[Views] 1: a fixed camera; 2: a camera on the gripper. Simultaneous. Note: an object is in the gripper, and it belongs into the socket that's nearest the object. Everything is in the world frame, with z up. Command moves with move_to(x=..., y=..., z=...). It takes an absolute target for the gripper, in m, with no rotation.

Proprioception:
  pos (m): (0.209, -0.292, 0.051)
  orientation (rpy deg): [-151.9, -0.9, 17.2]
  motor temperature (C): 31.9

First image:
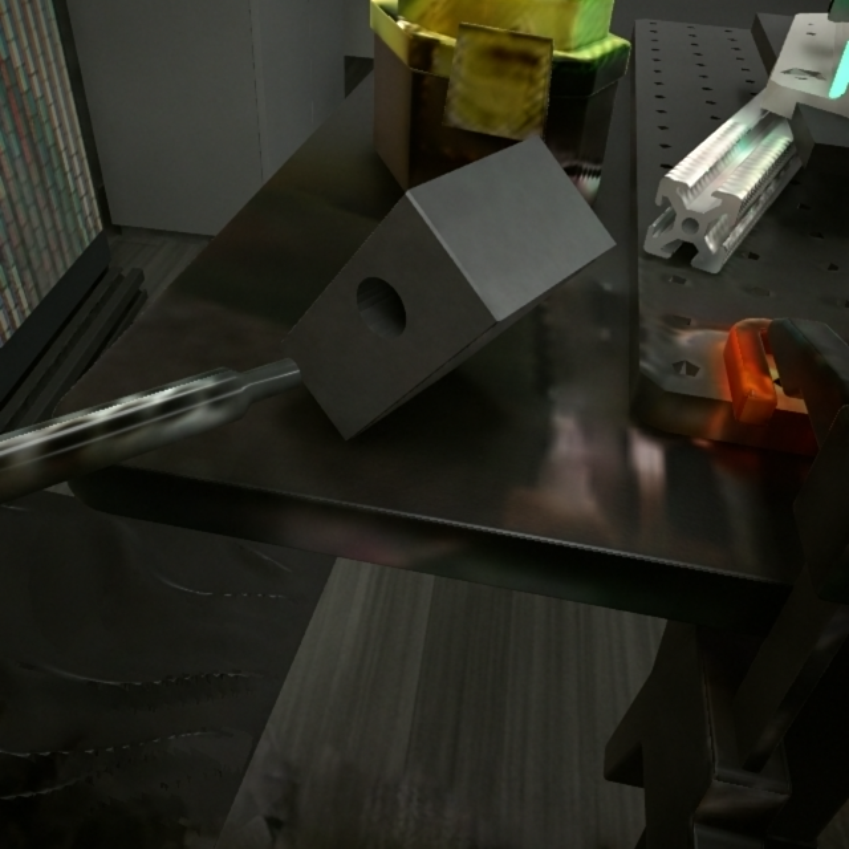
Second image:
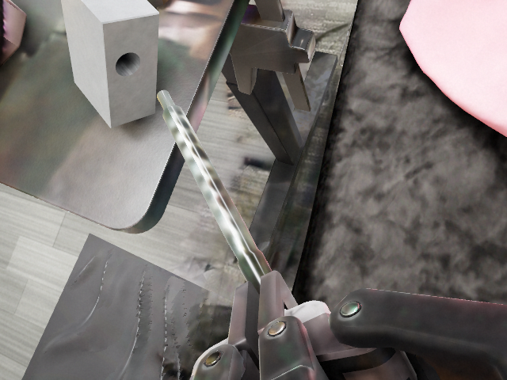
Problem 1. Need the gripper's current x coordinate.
0.209

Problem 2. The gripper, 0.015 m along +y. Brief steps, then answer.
Now at (0.209, -0.292, 0.051)
Move by (0.000, 0.015, 0.000)
x: 0.209 + 0.000 = 0.209
y: -0.292 + 0.015 = -0.277
z: 0.051 + 0.000 = 0.051
Answer: move_to(x=0.209, y=-0.277, z=0.051)

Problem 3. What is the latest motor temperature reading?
31.9 C
